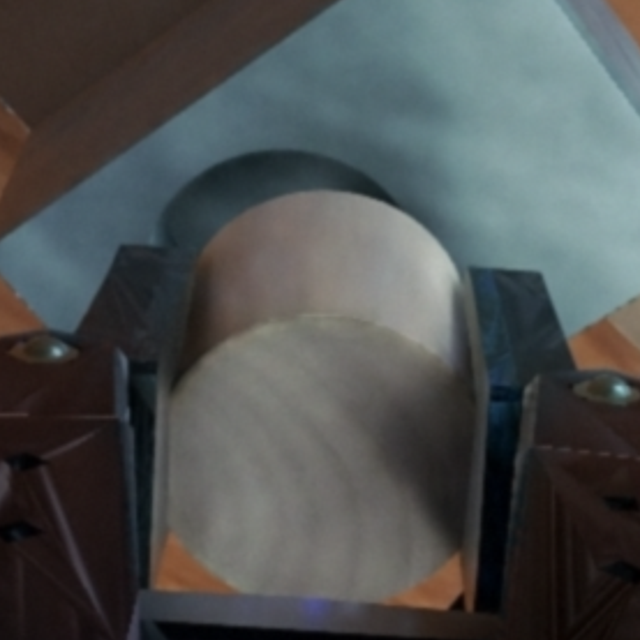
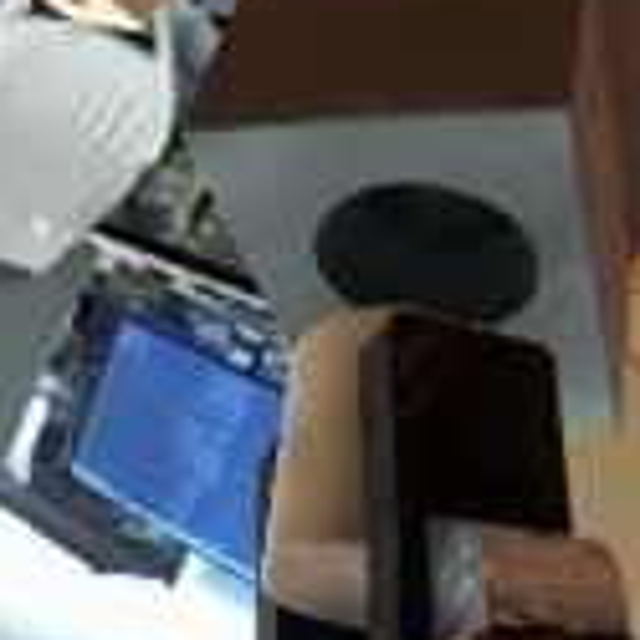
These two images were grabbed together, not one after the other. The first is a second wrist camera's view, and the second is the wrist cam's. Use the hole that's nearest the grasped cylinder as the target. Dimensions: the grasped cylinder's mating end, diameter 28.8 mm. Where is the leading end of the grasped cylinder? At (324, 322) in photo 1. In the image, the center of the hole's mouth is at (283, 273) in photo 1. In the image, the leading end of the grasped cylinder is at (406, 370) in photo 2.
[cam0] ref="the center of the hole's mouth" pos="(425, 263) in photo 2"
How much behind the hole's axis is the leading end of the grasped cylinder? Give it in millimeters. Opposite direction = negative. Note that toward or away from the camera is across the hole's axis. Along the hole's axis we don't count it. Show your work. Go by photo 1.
Photo 1: leading end at (324, 322), hole at (283, 273)
Photo 2: leading end at (406, 370), hole at (425, 263)
Let g be the gap along the axis, d the offset away from photo 1's camera, and s the offset to the right in photo 1
s ≈ 4.6 mm
In photo 1 it looks 4.4 mm out along the axis: 0.47 g + 0.88 d - 0.02 s = 4.4
In photo 2 it looks 13.7 mm out along the axis: 0.77 g - 0.24 d + 0.59 s = 13.7
Solving: g = 13.6 mm, d = -2.2 mm
So: -2.2

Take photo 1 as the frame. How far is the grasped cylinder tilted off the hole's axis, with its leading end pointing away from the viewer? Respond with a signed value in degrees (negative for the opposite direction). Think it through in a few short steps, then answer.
Leading end at (324, 322)
20 mm back along its center line: (319, 416)
If it were straight, that would be at (318, 432)
The difference has a component of 16.5 px toward the viewer
At about 9.41 px/mm, that's 16.5 / 9.41 = 1.8 mm
Its back end leans asin(1.8 / 20) = 5° that way, so its leading end points away from the viewer
So: 5
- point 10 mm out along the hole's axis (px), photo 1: (278, 319)
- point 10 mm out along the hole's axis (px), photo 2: (413, 324)
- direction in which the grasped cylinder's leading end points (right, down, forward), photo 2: [0.05, -0.86, 0.50]
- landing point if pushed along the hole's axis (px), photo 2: (422, 287)
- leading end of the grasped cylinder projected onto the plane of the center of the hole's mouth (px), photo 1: (327, 259)
